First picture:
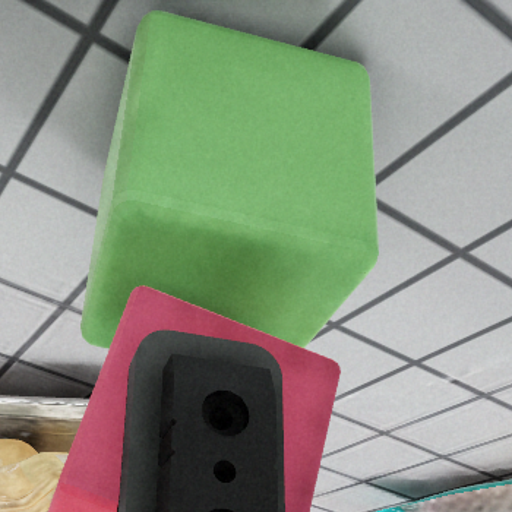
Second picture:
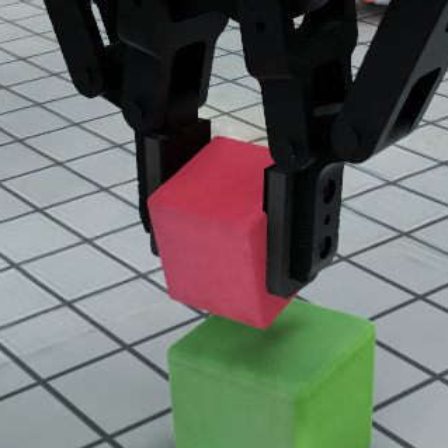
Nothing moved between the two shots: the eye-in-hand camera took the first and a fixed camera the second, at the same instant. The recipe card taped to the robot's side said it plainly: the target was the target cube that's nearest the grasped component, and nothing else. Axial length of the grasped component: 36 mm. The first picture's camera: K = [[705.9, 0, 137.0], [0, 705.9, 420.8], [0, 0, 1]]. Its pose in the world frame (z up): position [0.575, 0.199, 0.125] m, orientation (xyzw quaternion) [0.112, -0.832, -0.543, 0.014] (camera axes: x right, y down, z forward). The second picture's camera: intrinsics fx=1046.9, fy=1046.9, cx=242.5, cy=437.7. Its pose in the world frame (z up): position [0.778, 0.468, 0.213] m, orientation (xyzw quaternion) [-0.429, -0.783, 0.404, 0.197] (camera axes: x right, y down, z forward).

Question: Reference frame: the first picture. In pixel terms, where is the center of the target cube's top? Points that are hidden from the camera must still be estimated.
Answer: [211, 311]
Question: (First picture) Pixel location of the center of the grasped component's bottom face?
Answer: [210, 367]
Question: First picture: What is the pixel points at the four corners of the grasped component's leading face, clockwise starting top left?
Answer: [137, 277], [346, 360], [266, 435], [102, 373]
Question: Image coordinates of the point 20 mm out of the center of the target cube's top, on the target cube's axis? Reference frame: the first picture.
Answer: [205, 401]
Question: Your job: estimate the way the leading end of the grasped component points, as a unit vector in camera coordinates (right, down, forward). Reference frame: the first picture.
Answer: [0.30, -0.86, 0.41]
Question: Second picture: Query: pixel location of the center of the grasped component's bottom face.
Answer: [248, 280]
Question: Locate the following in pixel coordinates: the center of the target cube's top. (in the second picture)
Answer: [272, 332]
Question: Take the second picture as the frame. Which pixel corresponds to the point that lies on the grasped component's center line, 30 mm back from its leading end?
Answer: [234, 197]
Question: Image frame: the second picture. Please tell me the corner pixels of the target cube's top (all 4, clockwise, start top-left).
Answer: [165, 346], [249, 283], [376, 318], [298, 390]
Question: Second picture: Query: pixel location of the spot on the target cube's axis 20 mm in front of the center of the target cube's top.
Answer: [270, 274]
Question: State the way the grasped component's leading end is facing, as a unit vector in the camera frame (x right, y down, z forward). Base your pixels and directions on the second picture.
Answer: [0.13, 0.67, 0.73]
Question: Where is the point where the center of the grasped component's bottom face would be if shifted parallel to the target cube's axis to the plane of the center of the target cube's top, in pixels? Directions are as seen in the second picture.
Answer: [250, 328]
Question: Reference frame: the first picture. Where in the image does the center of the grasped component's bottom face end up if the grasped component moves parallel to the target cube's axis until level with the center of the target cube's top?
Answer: [215, 290]
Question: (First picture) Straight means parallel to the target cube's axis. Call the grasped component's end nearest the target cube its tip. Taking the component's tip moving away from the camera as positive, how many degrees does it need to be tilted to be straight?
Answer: -1.7°
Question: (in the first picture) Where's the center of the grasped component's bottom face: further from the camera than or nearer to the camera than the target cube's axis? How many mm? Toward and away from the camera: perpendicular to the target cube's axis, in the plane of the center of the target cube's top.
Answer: Nearer, 7.3 mm
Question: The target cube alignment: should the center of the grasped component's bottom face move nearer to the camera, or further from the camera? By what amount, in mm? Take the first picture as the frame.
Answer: Further, 7.3 mm
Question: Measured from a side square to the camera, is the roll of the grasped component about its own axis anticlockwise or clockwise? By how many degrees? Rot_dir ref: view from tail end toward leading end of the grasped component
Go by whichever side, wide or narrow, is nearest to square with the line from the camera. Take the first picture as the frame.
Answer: Clockwise, 8.6°
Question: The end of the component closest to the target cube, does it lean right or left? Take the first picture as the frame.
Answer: It leans right.
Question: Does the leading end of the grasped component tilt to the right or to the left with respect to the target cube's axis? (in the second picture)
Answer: Right
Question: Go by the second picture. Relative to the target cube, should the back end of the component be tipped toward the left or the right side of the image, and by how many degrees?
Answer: Toward the right side, 5.3 degrees
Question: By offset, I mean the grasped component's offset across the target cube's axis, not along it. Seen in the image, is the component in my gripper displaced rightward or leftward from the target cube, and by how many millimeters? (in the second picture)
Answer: Leftward, 6.8 mm
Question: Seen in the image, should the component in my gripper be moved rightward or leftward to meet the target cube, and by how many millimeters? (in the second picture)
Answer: Rightward, 6.8 mm
